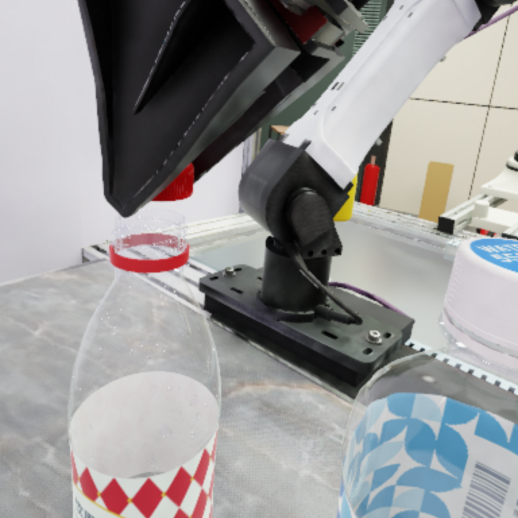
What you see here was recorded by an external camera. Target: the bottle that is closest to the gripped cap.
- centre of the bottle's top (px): [150, 217]
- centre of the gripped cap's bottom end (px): [154, 189]
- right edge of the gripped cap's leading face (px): [192, 191]
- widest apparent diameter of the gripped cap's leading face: 80 px
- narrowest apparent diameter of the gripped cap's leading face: 23 px
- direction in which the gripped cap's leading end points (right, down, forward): [-0.15, 0.94, 0.31]
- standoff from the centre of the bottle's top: 8.4 mm
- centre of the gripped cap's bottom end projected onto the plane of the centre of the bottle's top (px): [153, 211]
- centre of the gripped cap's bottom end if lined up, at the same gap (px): [151, 195]
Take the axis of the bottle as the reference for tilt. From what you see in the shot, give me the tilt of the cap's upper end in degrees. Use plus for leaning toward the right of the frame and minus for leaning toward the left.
2°
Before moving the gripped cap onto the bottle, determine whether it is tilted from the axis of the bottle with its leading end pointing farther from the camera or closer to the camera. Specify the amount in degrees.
farther, 3°
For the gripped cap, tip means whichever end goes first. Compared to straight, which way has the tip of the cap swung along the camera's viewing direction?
Away from the camera
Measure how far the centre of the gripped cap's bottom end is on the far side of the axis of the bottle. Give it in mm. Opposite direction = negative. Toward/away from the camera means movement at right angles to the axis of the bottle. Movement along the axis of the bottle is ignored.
8.7
